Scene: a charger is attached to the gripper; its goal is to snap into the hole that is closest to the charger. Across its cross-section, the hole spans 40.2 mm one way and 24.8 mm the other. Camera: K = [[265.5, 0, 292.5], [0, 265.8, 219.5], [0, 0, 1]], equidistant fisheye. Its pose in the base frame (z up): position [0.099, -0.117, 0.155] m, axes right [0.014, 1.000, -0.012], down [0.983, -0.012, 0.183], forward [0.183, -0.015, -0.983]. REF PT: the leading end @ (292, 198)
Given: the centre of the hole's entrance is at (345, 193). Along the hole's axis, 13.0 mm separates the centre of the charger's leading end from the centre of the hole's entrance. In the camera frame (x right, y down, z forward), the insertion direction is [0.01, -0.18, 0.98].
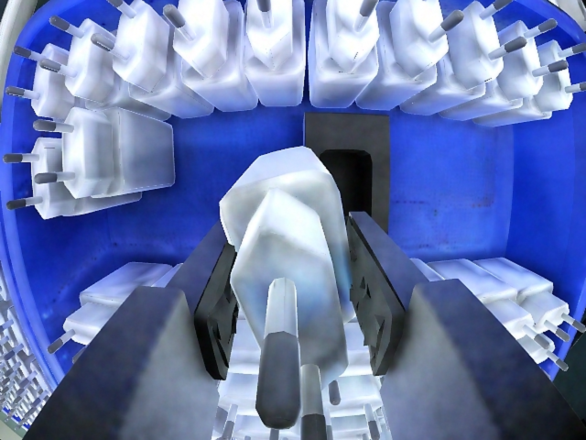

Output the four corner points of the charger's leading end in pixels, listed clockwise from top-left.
(250, 157), (311, 142), (330, 235), (275, 247)
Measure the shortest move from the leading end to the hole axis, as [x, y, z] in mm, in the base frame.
[-0.5, 24.1, 0.0]
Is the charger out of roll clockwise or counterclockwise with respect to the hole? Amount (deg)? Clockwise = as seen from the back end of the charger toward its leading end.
12° counterclockwise
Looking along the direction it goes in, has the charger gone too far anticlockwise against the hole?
Yes
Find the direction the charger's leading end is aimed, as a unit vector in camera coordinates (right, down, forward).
[-0.01, -0.36, 0.93]
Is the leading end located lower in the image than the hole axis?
Yes
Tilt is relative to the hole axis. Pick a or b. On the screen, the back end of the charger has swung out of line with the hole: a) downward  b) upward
a
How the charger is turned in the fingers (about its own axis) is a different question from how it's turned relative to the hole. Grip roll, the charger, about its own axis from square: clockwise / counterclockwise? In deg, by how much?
12° counterclockwise
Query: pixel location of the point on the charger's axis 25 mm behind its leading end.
(293, 220)
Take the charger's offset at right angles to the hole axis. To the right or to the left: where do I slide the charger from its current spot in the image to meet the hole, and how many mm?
To the right, 24 mm
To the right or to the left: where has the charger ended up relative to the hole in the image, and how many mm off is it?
To the left, 24 mm
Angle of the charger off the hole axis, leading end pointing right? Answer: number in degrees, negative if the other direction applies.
-1
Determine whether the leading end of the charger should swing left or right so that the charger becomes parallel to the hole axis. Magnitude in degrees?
1° right
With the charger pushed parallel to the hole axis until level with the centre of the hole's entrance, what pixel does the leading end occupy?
(292, 195)
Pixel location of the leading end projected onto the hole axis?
(351, 196)
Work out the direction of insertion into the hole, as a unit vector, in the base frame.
[0.00, 0.00, -1.00]
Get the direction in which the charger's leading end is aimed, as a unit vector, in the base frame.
[-0.18, -0.02, -0.98]
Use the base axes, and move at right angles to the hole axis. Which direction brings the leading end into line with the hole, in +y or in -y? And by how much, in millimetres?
24 mm +y
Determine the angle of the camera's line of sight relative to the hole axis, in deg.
12
